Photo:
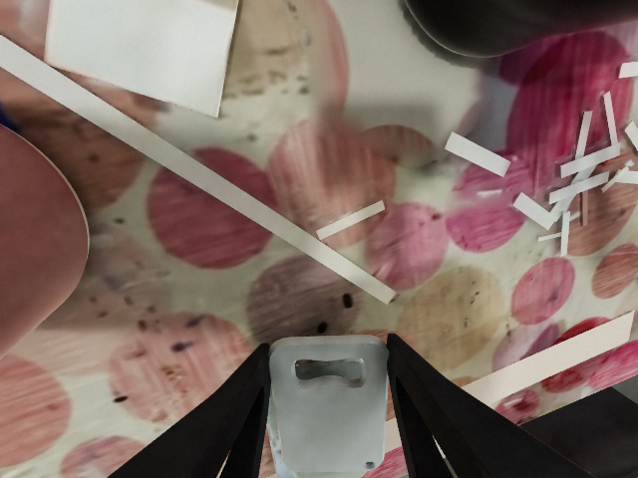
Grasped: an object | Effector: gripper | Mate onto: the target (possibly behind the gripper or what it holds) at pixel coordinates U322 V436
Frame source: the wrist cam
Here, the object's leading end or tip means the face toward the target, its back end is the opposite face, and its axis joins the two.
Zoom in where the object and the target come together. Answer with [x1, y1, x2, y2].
[170, 98, 550, 478]
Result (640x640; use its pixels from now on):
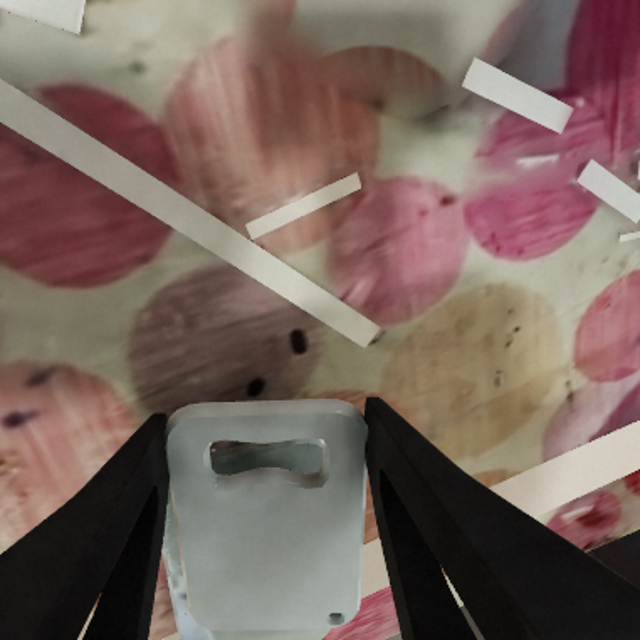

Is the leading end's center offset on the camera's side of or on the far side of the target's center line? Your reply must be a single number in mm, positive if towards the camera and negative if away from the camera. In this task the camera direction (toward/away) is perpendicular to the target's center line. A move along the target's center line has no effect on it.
29.1

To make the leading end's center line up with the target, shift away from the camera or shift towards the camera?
Away

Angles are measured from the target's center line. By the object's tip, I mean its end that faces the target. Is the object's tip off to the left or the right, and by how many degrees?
The right, 14°

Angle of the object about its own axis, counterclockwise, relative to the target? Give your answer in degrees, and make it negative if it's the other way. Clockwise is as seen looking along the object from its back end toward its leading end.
-2

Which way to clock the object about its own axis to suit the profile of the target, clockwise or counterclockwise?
Counterclockwise

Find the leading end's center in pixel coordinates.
[269, 518]

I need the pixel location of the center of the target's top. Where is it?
[255, 570]

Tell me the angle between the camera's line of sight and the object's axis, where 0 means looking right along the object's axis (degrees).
52

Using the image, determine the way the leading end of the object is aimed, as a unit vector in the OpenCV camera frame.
[0.01, -0.37, 0.93]

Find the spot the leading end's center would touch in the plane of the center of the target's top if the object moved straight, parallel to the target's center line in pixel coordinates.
[260, 489]

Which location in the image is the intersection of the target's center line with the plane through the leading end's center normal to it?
[263, 602]
